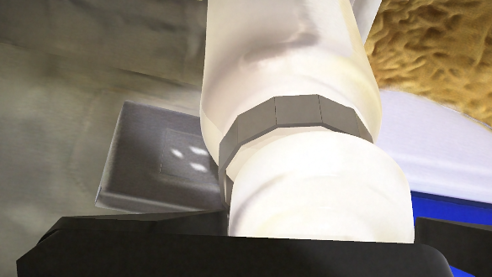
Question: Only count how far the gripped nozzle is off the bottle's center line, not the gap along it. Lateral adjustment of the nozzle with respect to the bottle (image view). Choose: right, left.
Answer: Left
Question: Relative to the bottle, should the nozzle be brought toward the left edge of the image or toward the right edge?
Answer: It should be brought toward the left edge.
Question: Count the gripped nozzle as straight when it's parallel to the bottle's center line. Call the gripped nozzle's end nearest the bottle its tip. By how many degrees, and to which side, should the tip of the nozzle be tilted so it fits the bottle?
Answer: 6° to the left
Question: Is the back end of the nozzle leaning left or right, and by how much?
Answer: Left, 6°
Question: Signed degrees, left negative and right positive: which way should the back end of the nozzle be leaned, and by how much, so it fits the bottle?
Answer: +6°
